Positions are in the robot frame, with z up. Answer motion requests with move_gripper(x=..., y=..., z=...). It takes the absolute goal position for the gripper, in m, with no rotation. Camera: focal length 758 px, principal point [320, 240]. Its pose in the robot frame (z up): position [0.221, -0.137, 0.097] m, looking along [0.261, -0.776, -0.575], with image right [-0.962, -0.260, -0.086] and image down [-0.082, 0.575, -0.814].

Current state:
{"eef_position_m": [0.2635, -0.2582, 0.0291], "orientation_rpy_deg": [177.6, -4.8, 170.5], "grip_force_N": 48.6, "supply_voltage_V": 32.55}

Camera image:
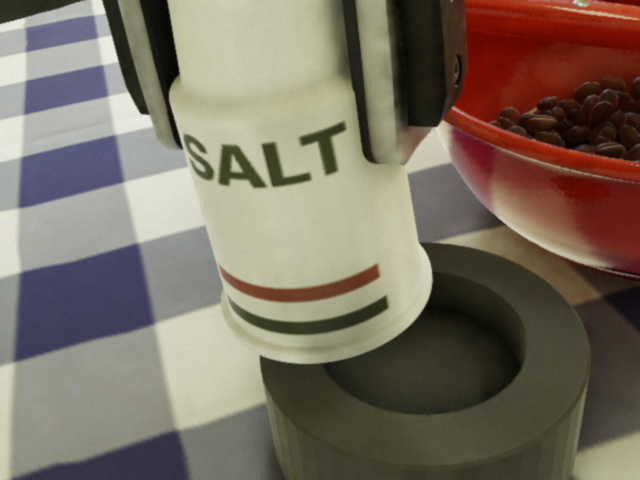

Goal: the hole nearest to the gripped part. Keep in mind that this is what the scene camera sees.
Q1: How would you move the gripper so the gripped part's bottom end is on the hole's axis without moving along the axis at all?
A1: move_gripper(x=0.2441, y=-0.2618, z=0.0291)
